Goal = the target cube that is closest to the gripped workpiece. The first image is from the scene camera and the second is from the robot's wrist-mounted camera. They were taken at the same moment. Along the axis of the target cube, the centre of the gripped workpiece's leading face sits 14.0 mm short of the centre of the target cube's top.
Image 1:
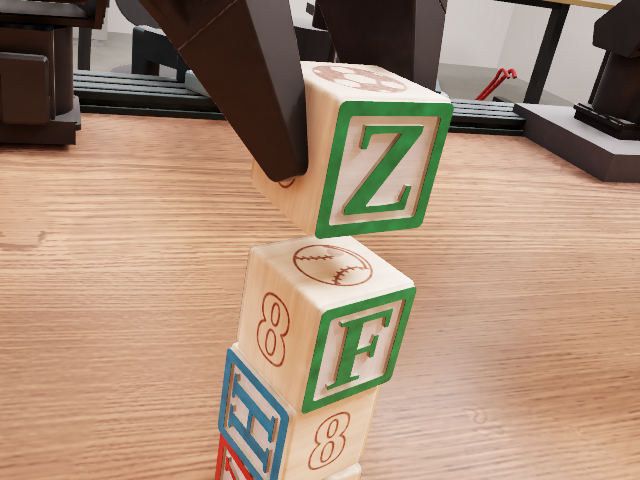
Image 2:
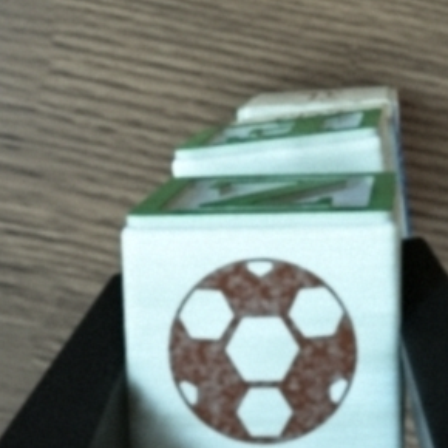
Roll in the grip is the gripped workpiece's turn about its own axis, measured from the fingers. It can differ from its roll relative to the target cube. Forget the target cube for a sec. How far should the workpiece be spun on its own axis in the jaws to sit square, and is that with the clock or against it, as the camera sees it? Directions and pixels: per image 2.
5.8 degrees against the clock
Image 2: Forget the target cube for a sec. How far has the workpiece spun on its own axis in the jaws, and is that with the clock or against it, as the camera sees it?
5.8 degrees with the clock
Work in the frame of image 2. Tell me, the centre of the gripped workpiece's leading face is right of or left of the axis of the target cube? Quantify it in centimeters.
right, 0.11 cm
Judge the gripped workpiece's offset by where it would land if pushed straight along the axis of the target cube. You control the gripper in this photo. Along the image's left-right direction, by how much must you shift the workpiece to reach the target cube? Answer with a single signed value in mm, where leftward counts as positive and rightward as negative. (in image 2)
+1.1 mm
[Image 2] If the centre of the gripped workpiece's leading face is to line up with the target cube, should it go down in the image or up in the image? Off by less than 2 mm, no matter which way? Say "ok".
up
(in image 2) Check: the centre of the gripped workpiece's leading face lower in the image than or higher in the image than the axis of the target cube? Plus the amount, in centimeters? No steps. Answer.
lower, 0.28 cm
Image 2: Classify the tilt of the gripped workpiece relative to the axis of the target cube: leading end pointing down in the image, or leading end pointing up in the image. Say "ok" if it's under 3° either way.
ok
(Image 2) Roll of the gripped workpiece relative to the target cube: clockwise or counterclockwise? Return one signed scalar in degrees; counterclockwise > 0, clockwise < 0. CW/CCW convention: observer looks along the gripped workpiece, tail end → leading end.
-5.4
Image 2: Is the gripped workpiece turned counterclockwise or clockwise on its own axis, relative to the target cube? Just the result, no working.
clockwise
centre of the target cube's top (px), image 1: (333,263)
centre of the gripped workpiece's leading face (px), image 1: (333,205)
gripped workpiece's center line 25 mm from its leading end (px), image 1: (355,99)
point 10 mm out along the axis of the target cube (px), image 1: (340,226)
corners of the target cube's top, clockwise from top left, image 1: (247,245), (342,227), (420,282), (321,310)
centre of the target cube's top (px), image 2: (288,244)
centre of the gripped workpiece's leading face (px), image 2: (288,287)
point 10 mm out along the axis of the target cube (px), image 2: (282,259)
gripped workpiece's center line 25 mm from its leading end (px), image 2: (267,339)
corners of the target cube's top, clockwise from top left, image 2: (168,150), (382,125), (407,337), (196,361)
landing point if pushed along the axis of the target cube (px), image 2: (296,264)
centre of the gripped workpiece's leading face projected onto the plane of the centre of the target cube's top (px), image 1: (323,258)
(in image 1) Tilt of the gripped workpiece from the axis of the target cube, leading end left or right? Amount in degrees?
left, 0.8°
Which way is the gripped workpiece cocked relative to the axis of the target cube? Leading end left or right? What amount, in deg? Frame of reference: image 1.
left, 0.8°
